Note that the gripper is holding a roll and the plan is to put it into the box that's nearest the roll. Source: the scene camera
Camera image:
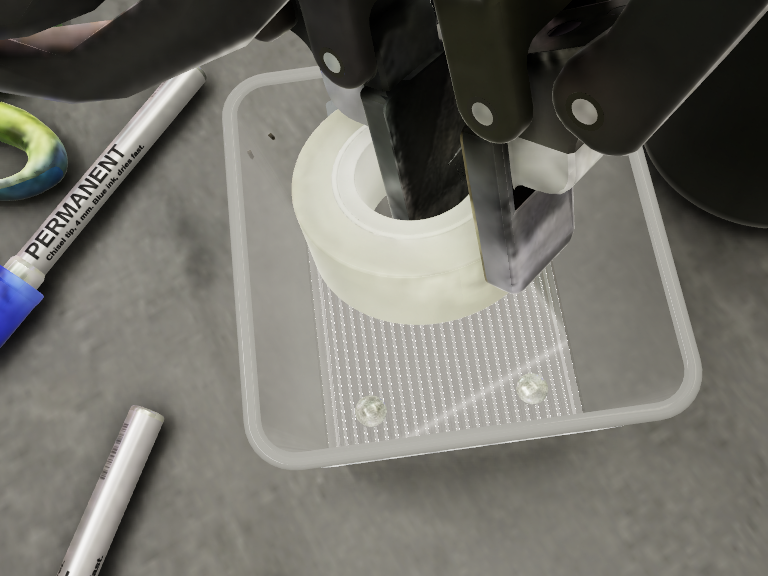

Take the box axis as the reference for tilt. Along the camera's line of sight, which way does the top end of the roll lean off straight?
Away from the camera

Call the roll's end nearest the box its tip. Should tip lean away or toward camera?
away

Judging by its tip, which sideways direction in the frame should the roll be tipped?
Left

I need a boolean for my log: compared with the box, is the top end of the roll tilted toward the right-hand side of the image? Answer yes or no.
no

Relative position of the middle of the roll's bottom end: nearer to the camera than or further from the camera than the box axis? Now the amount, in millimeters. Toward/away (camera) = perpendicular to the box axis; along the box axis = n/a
Nearer, 2.9 mm

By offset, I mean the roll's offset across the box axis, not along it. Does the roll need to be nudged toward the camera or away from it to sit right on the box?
Away from it
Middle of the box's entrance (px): x=445, y=229
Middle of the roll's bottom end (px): x=431, y=225
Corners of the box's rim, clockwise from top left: x=232, y=87, x=599, y=36, x=696, y=398, x=262, y=458
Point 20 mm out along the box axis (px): x=447, y=191
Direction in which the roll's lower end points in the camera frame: [0.16, 0.53, 0.83]
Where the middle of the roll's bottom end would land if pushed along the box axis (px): x=430, y=240
